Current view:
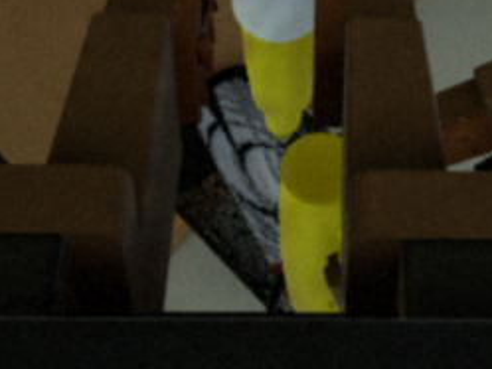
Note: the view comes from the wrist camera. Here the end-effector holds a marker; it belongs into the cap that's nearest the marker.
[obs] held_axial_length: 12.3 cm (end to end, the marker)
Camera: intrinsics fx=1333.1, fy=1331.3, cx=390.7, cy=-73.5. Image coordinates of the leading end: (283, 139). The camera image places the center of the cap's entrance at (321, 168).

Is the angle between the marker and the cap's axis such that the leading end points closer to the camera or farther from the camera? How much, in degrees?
0 deg

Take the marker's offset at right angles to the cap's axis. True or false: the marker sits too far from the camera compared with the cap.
False

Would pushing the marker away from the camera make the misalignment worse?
No

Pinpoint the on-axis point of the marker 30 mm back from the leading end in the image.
(280, 31)

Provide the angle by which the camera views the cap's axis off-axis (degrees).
27 deg

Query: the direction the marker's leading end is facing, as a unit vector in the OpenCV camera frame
[-0.05, 0.61, 0.79]

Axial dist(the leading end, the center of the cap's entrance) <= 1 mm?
no

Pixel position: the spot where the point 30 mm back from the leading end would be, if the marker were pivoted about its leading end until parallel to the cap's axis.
(282, 30)

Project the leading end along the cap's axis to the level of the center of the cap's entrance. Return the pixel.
(283, 187)

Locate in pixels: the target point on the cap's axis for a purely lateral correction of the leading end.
(323, 119)
